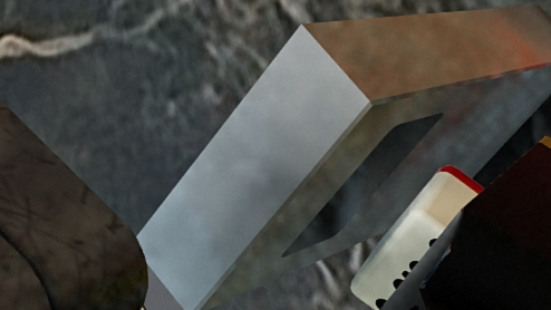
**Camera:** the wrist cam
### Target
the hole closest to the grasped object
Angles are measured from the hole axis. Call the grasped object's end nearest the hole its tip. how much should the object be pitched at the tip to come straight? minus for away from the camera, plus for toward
-14°
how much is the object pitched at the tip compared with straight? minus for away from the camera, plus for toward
+14°
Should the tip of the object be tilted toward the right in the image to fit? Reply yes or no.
yes
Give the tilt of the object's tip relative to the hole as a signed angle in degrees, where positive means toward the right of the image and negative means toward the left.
-13°
